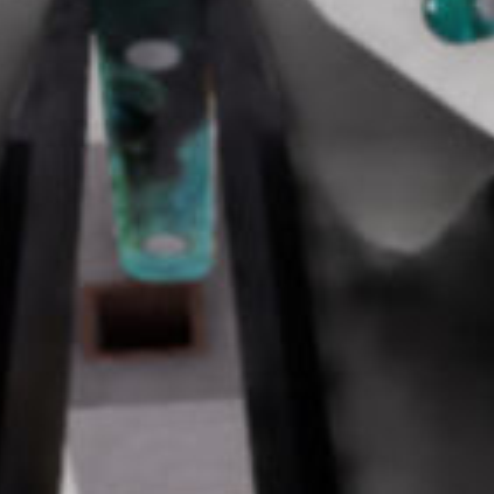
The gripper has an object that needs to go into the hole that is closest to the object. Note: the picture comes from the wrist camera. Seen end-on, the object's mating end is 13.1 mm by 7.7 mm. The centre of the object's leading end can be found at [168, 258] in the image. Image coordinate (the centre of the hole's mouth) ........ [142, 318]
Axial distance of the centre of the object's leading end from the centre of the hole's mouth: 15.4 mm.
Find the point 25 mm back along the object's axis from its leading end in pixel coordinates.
[163, 173]
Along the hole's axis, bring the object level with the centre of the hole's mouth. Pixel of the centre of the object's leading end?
[172, 304]
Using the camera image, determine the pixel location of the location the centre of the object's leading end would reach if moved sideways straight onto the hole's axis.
[137, 273]
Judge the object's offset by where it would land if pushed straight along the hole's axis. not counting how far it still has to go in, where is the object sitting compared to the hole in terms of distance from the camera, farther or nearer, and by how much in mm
farther, 1.6 mm
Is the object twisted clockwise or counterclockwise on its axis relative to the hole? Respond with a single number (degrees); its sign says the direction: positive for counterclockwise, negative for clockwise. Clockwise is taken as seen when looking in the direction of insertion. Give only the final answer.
-3
